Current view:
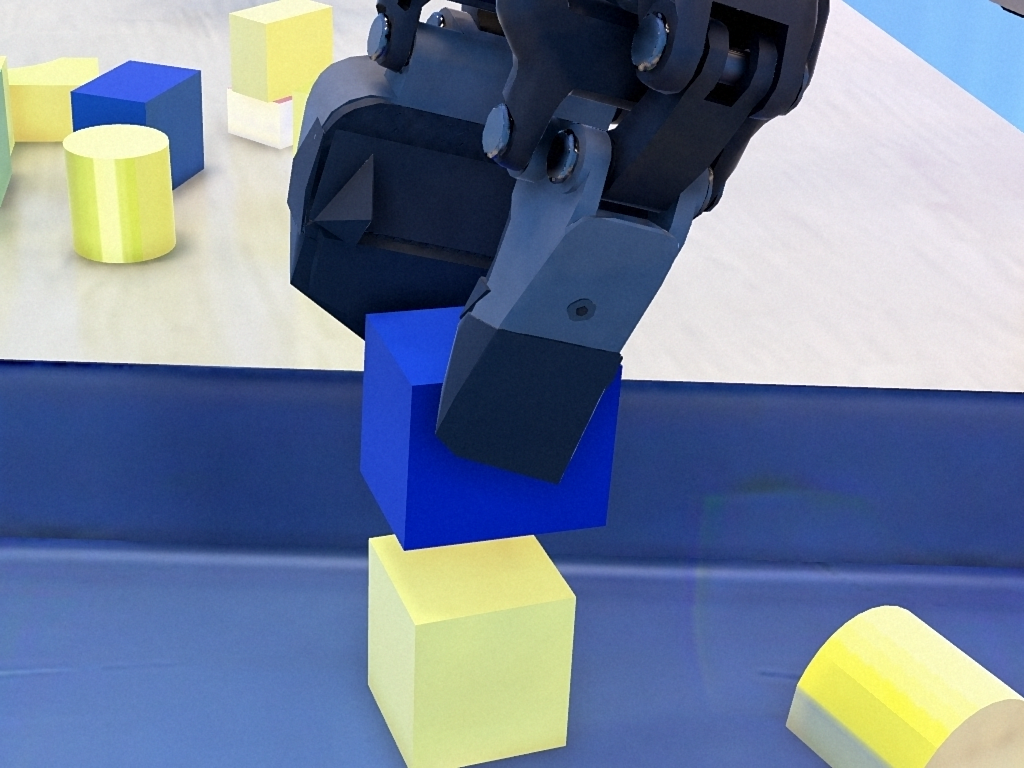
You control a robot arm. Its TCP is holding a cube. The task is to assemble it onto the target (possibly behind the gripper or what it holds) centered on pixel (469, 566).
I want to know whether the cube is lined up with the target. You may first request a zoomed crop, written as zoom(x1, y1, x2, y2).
zoom(220, 280, 640, 700)
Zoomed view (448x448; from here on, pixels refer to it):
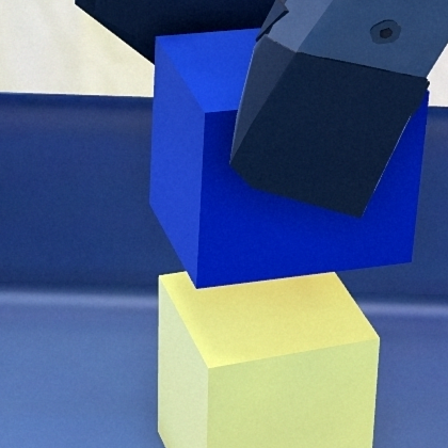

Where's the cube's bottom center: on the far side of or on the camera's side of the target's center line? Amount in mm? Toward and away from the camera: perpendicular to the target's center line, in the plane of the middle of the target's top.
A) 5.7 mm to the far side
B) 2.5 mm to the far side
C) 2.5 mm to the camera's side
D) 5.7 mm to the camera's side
A

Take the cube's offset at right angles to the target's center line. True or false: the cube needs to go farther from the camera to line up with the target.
False

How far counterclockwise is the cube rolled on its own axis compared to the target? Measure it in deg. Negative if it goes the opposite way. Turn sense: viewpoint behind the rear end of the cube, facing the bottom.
-1

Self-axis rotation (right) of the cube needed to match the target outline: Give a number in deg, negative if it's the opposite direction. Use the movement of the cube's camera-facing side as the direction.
1

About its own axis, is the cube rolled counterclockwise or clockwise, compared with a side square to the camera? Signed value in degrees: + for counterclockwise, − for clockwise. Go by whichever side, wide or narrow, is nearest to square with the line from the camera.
21

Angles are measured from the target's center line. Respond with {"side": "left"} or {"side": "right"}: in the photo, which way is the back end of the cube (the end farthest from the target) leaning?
{"side": "right"}
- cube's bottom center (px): (278, 232)
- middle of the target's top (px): (266, 305)
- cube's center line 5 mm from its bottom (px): (280, 205)
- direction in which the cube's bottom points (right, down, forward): [-0.07, 0.89, 0.44]
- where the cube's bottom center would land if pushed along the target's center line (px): (276, 287)
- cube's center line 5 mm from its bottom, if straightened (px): (279, 205)
